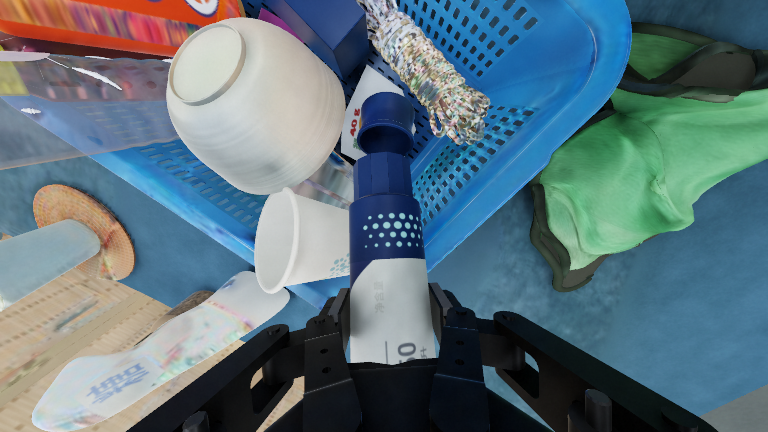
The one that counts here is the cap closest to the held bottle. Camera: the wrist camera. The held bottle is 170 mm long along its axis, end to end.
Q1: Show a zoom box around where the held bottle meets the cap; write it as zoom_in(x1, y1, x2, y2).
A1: zoom_in(220, 12, 640, 432)
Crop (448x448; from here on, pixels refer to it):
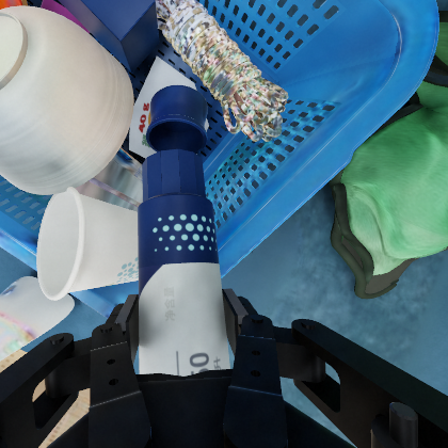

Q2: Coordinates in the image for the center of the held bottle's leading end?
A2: [172, 165]

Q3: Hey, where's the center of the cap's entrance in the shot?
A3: [176, 140]

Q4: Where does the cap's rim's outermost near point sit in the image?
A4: [178, 121]

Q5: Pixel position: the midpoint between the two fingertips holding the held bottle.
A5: [181, 310]

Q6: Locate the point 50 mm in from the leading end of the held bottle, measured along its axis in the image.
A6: [176, 236]

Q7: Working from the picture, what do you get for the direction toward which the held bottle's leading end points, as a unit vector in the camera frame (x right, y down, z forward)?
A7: [-0.06, -0.96, 0.29]

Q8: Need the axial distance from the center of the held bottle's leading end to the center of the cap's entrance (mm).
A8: 31 mm

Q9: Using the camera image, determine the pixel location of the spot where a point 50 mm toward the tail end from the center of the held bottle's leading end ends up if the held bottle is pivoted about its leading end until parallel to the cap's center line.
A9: [166, 235]

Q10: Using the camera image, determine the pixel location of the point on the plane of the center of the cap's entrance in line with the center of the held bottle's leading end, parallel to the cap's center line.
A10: [175, 128]

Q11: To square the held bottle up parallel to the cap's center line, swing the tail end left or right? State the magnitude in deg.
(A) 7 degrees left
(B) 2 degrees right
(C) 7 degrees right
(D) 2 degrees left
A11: A

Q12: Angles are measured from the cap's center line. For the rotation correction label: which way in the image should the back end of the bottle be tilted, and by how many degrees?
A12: Left, 7°

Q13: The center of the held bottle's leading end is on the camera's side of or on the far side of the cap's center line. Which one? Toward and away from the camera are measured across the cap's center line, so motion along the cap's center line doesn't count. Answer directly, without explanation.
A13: Camera's side

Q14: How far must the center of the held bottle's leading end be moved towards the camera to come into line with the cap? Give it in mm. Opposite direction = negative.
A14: -14

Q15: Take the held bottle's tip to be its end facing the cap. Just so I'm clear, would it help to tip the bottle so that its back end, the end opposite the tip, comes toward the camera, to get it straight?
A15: Yes

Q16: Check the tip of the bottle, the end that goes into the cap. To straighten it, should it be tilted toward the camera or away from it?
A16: Away from it
